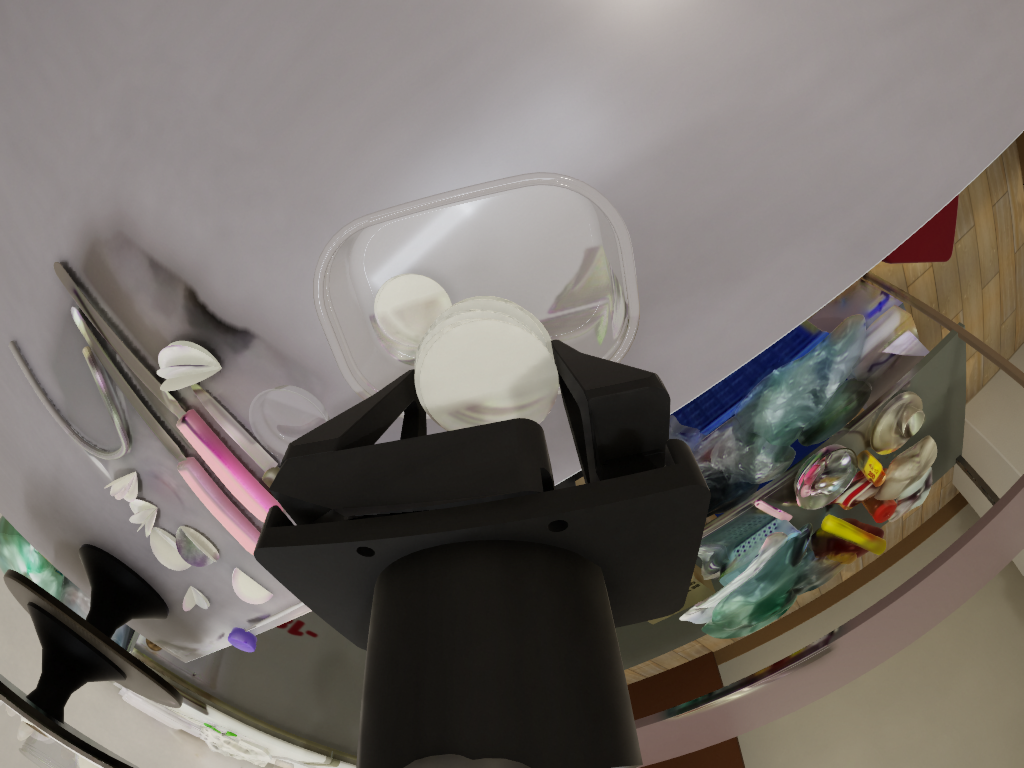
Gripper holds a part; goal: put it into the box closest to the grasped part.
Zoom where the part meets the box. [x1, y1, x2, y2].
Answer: [200, 50, 690, 540]
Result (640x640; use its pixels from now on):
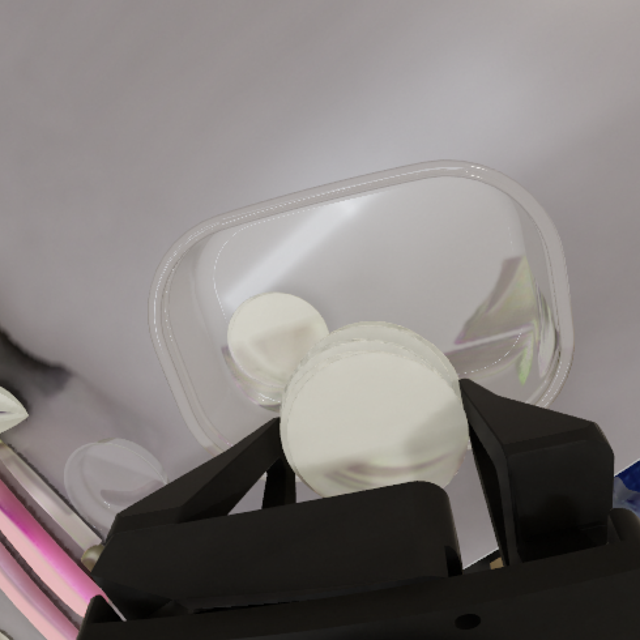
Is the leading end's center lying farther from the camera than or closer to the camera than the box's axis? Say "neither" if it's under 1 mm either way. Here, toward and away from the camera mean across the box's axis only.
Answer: farther
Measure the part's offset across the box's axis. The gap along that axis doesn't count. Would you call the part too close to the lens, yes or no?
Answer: No
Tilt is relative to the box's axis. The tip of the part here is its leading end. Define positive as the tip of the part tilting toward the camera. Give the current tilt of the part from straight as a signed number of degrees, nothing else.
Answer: -4
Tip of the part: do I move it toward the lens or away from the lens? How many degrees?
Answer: Toward the lens, 4°
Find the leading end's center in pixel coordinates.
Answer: (375, 394)
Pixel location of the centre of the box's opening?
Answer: (357, 339)
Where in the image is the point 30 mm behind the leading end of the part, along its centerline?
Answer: (372, 436)
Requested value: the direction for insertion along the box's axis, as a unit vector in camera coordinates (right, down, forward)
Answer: [-0.01, -0.51, 0.86]
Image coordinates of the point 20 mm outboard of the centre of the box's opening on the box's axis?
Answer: (352, 364)
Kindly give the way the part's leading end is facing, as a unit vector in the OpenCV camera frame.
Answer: [-0.02, -0.46, 0.89]
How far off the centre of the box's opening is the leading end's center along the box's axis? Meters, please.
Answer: 0.004 m
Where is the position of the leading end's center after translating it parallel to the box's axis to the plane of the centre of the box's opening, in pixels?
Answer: (375, 389)
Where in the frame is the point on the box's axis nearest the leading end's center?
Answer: (356, 343)
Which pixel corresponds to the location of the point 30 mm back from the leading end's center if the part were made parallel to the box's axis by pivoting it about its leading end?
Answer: (371, 442)
